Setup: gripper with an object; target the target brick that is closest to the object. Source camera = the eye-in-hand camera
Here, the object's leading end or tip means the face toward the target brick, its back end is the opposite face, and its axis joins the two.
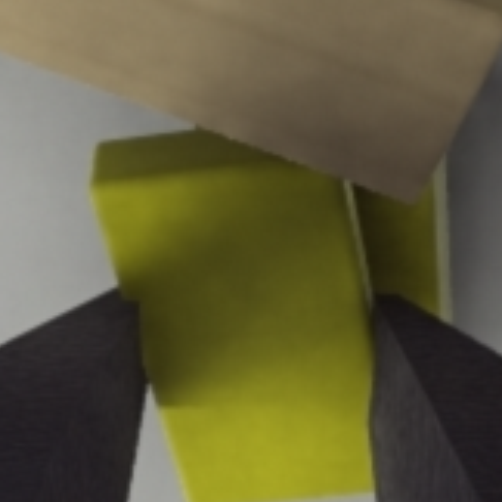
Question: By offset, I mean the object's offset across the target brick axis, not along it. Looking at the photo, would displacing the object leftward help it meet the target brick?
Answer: No
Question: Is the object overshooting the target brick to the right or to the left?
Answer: left
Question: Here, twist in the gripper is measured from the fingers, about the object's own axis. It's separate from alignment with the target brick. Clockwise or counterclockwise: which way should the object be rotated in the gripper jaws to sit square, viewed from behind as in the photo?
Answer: Clockwise
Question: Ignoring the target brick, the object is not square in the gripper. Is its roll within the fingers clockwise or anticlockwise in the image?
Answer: Anticlockwise
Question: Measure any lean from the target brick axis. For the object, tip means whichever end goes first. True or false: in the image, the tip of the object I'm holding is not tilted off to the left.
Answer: False
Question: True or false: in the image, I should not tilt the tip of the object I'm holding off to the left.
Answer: True
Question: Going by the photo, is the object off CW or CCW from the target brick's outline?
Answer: It's off 6.7° CCW.
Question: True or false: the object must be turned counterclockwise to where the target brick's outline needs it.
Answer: False
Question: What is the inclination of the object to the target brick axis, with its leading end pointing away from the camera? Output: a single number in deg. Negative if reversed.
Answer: +10.4
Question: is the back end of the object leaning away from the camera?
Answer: no
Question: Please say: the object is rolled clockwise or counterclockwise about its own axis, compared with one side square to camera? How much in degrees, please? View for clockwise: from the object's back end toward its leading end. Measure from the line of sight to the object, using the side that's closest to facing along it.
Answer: Counterclockwise, 11.5 deg
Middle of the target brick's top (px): (321, 273)
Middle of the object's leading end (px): (258, 300)
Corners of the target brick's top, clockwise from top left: (185, 101), (434, 129), (438, 420), (229, 391)
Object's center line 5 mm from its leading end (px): (257, 337)
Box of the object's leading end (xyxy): [91, 104, 402, 465]
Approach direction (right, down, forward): [0.21, -0.78, 0.59]
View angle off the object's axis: 42.9 deg
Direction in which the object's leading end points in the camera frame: [-0.01, -0.71, 0.71]
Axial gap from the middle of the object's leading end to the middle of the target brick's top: 0.0046 m
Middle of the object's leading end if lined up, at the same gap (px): (311, 311)
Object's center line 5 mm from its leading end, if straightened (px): (245, 342)
